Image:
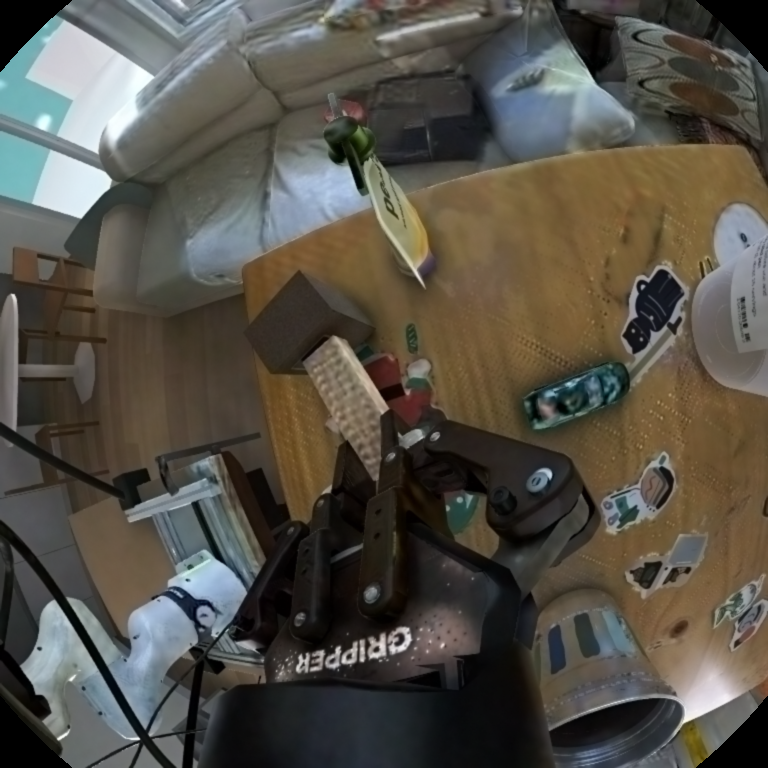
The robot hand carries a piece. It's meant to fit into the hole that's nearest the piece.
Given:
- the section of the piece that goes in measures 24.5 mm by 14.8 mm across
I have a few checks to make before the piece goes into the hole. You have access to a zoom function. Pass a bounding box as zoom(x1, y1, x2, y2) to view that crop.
zoom(220, 240, 420, 440)
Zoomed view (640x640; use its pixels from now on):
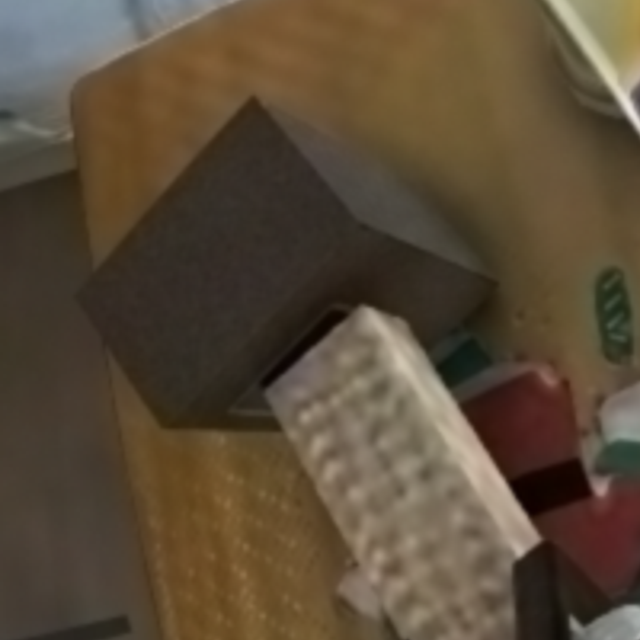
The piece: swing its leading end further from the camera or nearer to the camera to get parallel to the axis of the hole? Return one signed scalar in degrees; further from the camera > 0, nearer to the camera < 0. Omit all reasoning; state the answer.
-5
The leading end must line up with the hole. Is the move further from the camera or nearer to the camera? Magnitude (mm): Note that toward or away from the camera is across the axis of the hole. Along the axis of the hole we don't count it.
12 mm further
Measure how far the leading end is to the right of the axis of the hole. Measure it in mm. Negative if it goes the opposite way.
5
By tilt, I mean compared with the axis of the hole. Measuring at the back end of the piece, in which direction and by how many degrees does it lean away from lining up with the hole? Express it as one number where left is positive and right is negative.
+7°
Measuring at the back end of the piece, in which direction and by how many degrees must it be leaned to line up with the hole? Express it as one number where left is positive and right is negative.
-7°
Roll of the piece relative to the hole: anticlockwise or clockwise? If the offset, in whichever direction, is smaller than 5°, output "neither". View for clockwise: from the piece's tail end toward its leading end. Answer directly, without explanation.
neither
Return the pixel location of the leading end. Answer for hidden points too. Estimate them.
(333, 354)
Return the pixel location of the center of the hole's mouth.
(303, 362)
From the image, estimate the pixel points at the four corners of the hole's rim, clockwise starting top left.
(331, 308), (372, 318), (279, 411), (232, 409)
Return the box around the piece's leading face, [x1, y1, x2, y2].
[260, 302, 404, 401]
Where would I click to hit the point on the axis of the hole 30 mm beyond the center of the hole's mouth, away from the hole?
(398, 486)
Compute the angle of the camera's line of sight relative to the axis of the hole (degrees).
68
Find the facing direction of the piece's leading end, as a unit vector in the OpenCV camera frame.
[-0.52, -0.81, 0.27]
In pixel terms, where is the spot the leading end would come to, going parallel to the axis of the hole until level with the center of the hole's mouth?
(310, 324)
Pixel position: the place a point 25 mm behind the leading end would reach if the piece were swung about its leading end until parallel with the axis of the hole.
(418, 464)
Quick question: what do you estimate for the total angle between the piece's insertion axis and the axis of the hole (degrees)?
8
